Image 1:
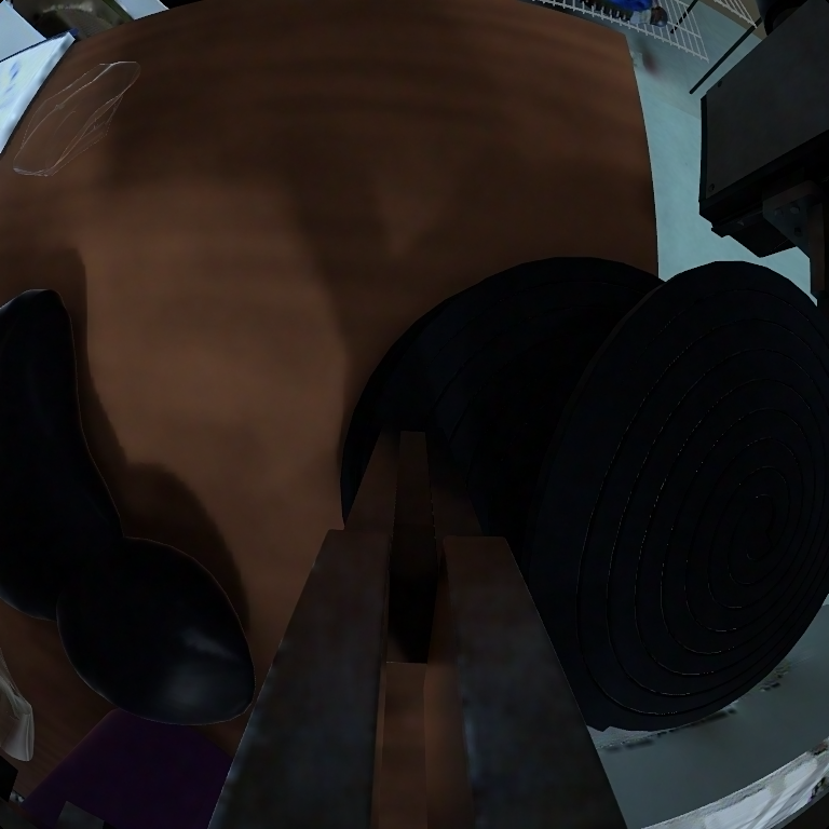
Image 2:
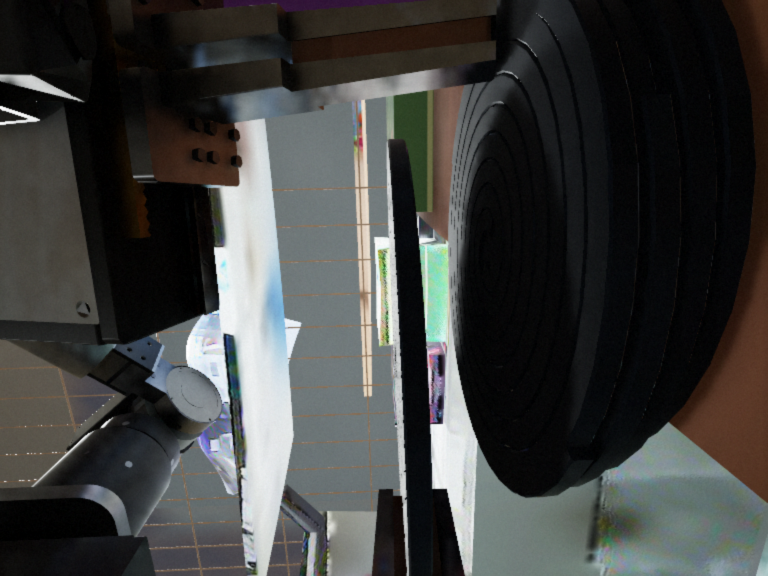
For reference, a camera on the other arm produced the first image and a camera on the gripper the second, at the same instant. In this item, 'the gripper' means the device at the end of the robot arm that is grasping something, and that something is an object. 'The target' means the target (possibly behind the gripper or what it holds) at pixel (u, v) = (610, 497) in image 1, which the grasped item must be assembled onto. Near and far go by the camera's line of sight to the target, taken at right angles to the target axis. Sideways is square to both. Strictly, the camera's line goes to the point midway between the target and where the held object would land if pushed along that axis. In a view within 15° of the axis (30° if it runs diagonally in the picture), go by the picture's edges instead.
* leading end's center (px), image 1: (750, 524)
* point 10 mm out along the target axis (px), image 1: (630, 506)
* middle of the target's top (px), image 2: (485, 249)
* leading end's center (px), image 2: (409, 357)
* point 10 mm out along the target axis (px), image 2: (447, 250)
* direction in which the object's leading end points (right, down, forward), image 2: [1.00, -0.04, -0.01]
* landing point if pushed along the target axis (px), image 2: (480, 354)
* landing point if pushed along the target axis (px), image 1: (699, 505)
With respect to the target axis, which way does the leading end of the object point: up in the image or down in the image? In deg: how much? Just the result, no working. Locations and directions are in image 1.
up, 1 degree
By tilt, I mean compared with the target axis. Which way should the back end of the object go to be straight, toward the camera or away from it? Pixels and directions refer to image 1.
Toward the camera, by 2°.
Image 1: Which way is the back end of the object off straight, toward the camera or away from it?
Away from the camera, by 2°.
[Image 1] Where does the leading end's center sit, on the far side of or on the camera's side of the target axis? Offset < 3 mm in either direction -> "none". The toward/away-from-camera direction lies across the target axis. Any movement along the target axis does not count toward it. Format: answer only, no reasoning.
far side
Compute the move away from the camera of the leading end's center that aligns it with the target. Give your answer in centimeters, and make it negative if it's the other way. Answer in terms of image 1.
-3.03
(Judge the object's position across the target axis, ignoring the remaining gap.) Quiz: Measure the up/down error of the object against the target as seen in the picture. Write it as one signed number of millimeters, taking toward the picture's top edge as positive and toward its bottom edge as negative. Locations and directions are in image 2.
-29.1 mm
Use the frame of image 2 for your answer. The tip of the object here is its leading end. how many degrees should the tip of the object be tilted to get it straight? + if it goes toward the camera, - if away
-2°
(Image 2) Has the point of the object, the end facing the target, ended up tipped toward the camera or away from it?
Toward the camera
